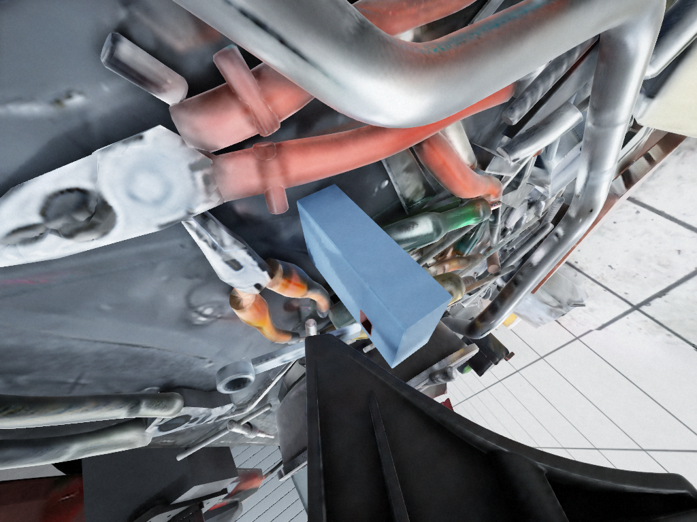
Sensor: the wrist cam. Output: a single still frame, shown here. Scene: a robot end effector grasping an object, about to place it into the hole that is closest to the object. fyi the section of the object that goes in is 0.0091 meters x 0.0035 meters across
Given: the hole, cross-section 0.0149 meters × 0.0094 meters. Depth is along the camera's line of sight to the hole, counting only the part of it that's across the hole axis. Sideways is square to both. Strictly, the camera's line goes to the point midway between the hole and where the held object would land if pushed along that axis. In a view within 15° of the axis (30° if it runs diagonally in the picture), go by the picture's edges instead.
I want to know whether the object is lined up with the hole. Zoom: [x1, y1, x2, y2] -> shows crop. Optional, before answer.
[310, 280, 410, 380]
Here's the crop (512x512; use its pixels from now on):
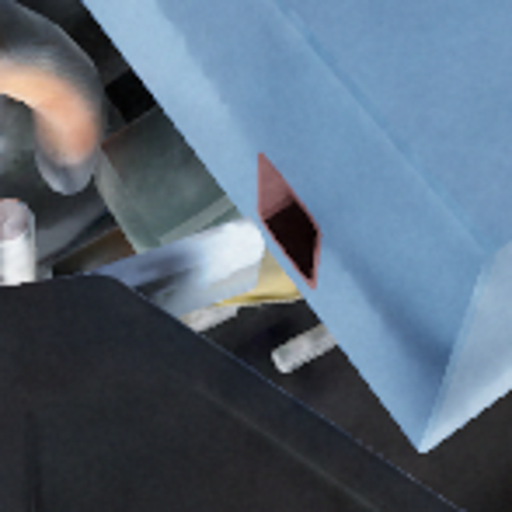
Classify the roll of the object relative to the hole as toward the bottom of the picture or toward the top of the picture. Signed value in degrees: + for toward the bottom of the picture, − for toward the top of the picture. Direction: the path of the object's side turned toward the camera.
-5
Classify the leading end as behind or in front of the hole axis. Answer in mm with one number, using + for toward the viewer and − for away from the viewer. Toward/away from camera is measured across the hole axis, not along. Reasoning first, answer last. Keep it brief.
Leading end at [251, 252], hole at [287, 222]
Gap along the axis ≈ 6.7 mm
Pushed straight in, it lands at [308, 216]
Its miss has a component of 21.0 px toward the viewer
Scale that way ≈ 2.67 px/mm
Offset = 21.0 / 2.67 = 7.9 mm
So: 7.9
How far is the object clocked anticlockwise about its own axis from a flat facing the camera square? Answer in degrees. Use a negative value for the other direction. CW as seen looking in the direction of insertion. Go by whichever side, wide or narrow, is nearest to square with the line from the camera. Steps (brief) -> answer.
Across its leading end, its midline runs from [244, 238] to [259, 267]
Square to the camera, that would run from [245, 235] to [257, 270]
So it's rolled about 28° anticlockwise
So: 28
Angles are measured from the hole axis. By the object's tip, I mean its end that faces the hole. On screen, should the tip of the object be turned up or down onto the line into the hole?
up
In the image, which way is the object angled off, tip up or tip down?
Tip down
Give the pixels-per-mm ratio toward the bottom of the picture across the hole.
9.9
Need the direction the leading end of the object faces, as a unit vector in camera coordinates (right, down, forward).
[0.91, -0.24, 0.33]
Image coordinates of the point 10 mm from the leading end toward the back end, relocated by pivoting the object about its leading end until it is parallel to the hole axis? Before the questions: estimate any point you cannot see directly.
[165, 309]
